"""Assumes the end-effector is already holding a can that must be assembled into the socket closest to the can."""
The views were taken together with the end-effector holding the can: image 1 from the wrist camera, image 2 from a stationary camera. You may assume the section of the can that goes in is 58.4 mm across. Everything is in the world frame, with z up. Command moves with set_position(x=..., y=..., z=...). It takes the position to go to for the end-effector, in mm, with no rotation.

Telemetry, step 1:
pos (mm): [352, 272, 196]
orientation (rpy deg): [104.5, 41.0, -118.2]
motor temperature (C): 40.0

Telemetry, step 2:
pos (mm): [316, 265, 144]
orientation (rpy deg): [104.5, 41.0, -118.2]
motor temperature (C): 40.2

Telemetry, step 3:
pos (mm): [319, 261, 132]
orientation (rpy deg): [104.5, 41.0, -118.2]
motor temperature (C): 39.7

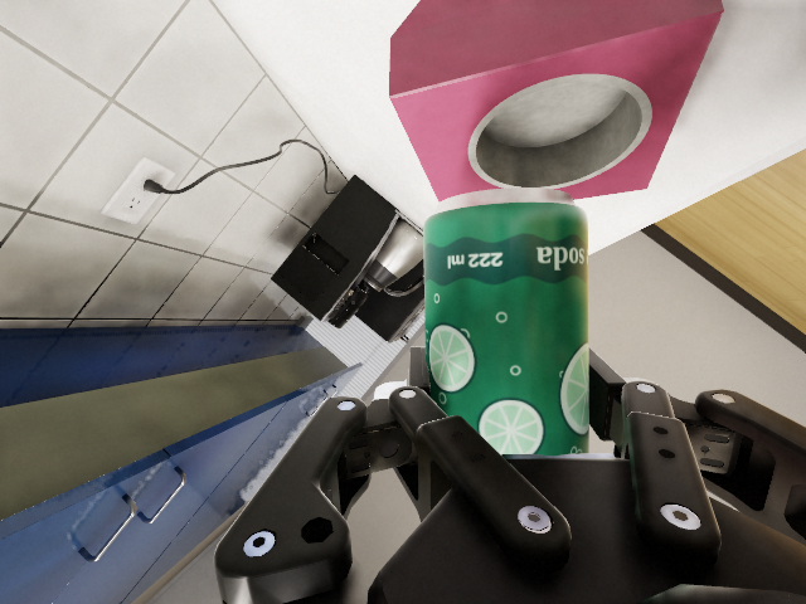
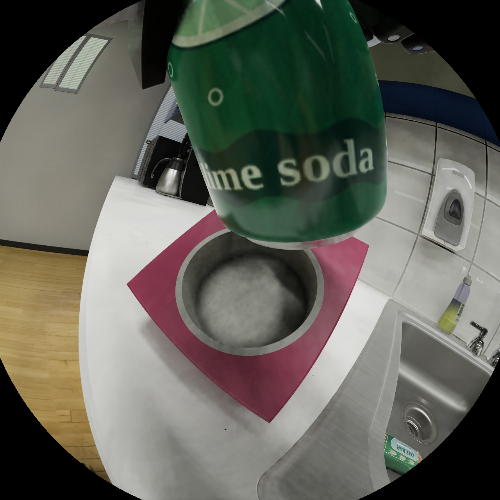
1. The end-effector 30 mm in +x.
set_position(x=349, y=261, z=132)
